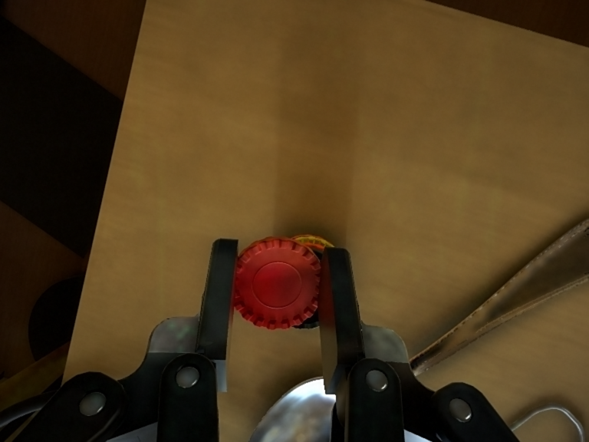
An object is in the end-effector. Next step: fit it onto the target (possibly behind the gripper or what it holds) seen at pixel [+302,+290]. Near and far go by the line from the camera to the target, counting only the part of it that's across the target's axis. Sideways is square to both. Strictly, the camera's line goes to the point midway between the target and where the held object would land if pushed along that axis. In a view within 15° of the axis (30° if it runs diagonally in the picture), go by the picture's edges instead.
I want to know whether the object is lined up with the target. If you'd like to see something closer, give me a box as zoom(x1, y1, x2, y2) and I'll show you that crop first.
zoom(180, 160, 400, 380)
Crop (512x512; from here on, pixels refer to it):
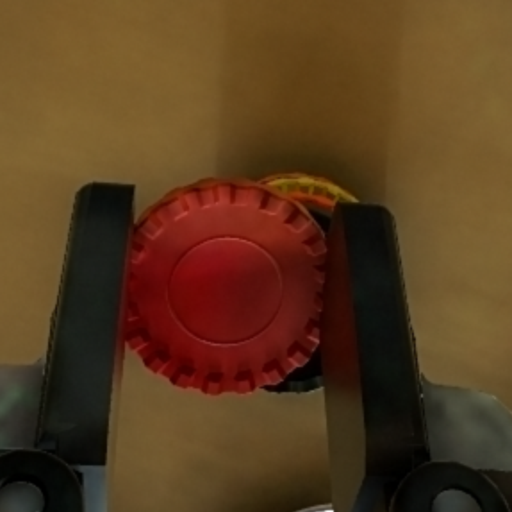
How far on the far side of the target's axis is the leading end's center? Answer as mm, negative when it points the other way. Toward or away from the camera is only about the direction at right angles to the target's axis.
-4.9
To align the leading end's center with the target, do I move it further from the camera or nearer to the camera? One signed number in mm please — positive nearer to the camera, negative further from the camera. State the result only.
-4.9
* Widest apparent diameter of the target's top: 197 px
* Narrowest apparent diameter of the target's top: 187 px
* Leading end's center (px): x=225, y=280
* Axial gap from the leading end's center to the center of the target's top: 14.7 mm
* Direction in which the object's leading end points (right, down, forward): [-0.08, -0.24, 0.97]
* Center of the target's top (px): x=285, y=302
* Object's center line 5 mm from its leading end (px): x=226, y=294
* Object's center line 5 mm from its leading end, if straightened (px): x=219, y=291
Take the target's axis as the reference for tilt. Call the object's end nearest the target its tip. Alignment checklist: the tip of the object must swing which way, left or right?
right
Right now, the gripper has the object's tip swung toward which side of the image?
Left
